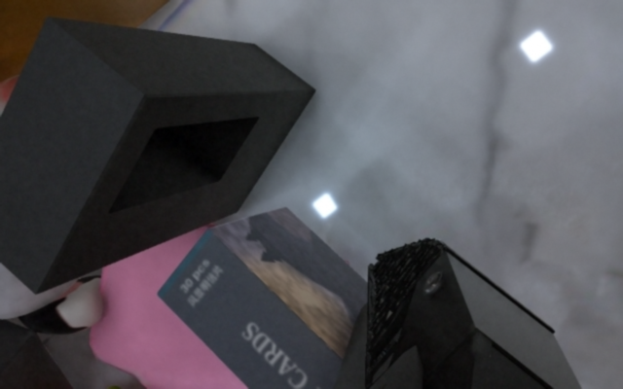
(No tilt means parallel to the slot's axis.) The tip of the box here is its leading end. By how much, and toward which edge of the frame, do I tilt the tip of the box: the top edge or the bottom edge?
4° toward the bottom edge
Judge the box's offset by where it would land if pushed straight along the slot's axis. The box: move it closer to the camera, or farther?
Closer
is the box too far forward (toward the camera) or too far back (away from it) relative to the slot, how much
too far back, 5 mm
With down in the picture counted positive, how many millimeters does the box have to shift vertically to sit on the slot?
-12 mm
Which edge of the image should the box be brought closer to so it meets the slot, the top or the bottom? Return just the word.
top
